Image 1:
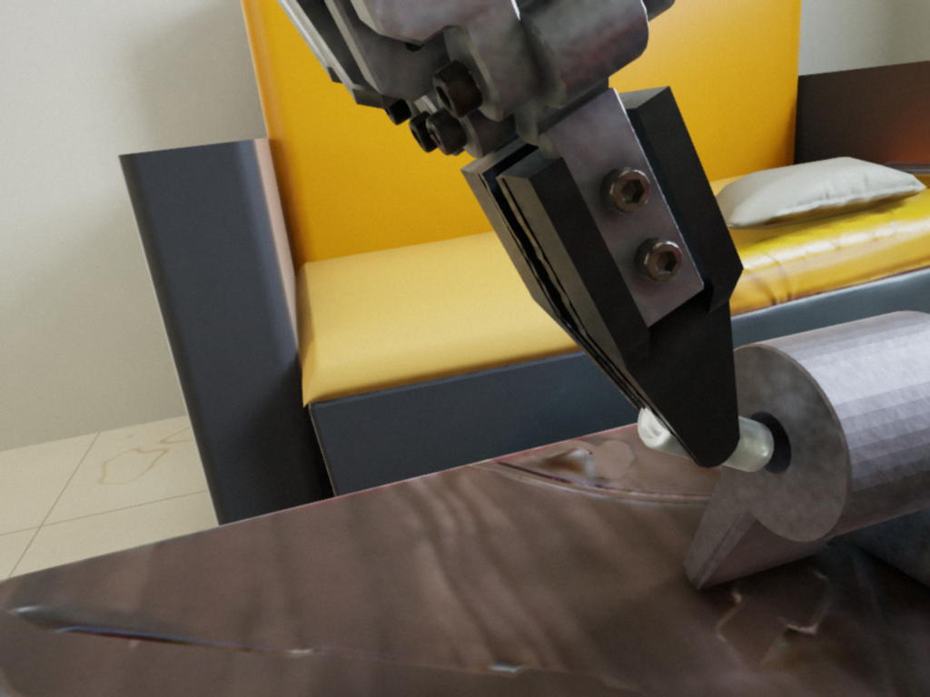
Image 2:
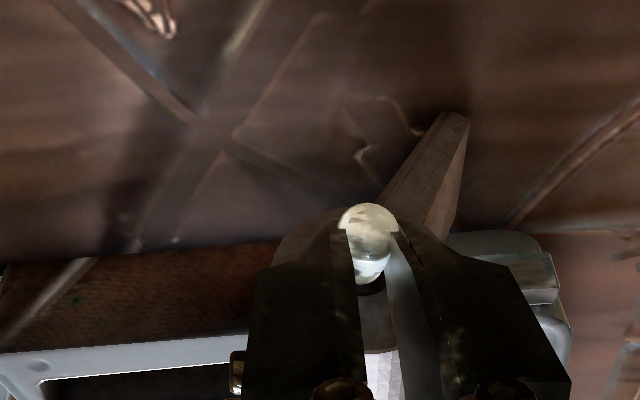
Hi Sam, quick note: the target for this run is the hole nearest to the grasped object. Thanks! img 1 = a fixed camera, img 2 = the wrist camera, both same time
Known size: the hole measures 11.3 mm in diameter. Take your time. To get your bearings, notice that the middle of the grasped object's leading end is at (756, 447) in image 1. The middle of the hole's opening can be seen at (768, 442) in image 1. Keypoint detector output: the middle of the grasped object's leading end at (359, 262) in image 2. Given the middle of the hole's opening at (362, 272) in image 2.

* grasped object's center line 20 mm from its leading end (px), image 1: (666, 421)
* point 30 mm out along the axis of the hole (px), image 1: (616, 482)
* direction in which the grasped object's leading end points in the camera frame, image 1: [0.90, 0.27, 0.33]
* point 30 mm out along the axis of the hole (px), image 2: (366, 153)
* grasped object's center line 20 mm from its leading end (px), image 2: (367, 235)
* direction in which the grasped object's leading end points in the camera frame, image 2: [-0.01, 0.29, 0.96]
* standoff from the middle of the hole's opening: 2.9 mm
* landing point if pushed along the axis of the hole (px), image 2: (359, 271)
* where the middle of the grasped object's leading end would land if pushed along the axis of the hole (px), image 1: (770, 444)
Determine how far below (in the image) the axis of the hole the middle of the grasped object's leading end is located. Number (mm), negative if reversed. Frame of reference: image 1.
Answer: +0.4
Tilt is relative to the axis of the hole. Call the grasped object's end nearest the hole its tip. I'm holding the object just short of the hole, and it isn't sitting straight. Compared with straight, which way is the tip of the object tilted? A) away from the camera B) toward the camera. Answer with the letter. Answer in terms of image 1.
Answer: A
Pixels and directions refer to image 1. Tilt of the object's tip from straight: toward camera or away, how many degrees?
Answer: Away, 16°
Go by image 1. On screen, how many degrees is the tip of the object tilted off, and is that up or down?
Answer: 23°, down
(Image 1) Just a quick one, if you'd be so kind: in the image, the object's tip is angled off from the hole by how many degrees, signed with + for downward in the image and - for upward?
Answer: +23°
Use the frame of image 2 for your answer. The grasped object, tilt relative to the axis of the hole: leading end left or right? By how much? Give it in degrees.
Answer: left, 3°
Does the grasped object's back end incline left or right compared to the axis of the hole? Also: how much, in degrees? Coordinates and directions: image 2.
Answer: right, 3°
